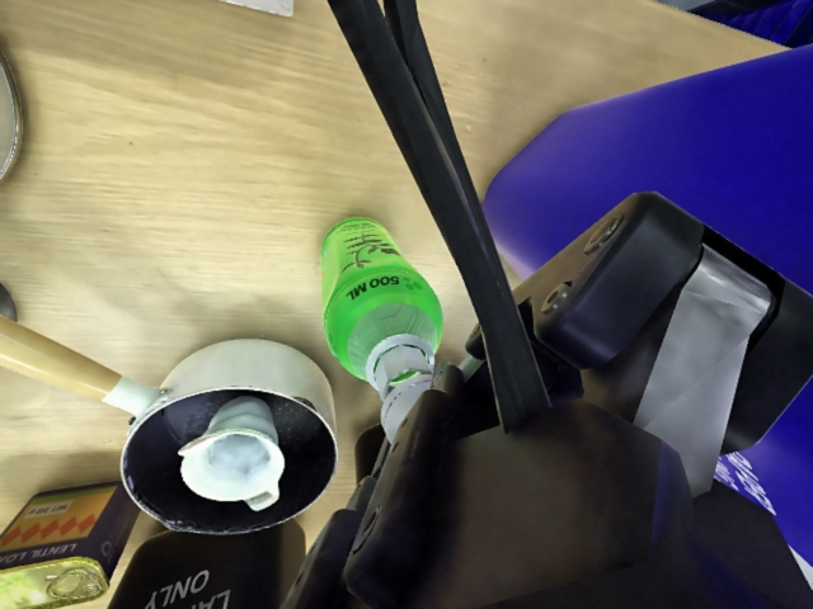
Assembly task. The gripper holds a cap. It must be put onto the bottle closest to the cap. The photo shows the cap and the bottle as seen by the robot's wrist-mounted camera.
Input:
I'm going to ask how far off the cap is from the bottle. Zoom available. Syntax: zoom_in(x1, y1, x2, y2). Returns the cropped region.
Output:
zoom_in(350, 330, 480, 460)
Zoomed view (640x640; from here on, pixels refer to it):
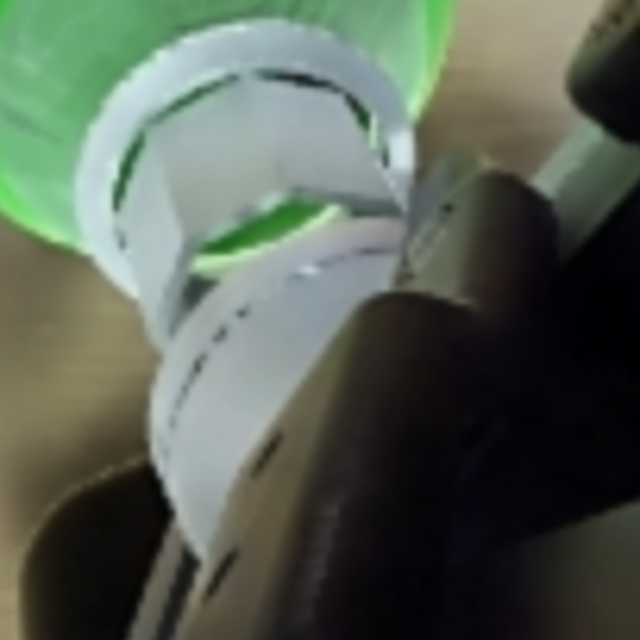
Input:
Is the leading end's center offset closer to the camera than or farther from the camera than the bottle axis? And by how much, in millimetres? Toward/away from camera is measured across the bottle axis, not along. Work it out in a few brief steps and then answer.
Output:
Leading end at x=327, y=382, bottle at x=297, y=307
Gap along the axis ≈ 8.6 mm
Pushed straight on, it lands at x=300, y=313
Its miss has a component of 6.0 px farther from the camera
Scale that way ≈ 9.45 px/mm
Offset = 6.0 / 9.45 = 0.6 mm
Answer: 0.6 mm farther
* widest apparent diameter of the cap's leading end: 382 px
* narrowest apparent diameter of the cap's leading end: 284 px
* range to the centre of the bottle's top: 14.7 cm
